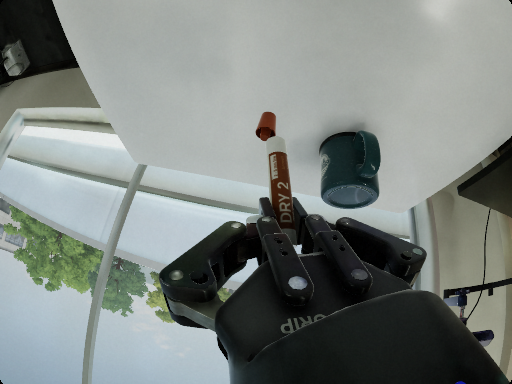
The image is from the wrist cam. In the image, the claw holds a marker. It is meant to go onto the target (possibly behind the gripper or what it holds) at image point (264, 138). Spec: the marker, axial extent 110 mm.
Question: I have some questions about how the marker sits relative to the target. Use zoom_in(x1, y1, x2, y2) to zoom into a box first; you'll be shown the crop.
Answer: zoom_in(220, 90, 320, 190)
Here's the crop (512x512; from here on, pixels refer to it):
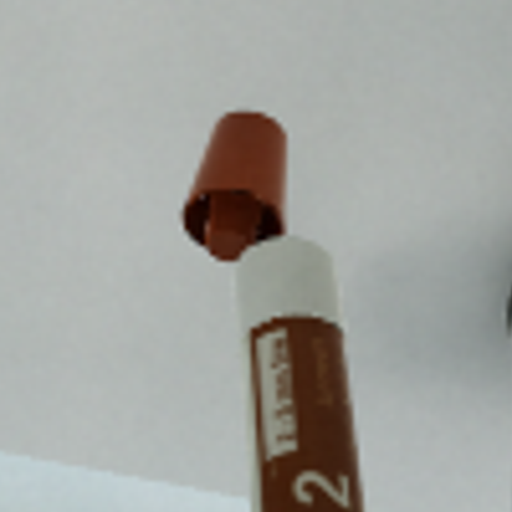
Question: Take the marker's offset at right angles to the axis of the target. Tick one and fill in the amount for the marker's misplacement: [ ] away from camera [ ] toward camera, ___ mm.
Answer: Toward camera, 4.6 mm
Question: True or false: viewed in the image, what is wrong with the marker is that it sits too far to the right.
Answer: True
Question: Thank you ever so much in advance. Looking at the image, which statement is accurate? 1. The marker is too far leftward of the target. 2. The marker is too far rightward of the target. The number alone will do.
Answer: 2
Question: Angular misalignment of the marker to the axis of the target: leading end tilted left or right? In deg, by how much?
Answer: left, 11.4 degrees
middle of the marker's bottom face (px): (284, 269)
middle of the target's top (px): (228, 247)
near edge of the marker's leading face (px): (291, 234)
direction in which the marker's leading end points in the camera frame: [-0.03, -0.88, 0.47]
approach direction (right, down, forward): [0.17, -0.88, 0.43]
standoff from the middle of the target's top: 6.5 mm
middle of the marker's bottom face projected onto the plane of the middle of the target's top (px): (288, 241)
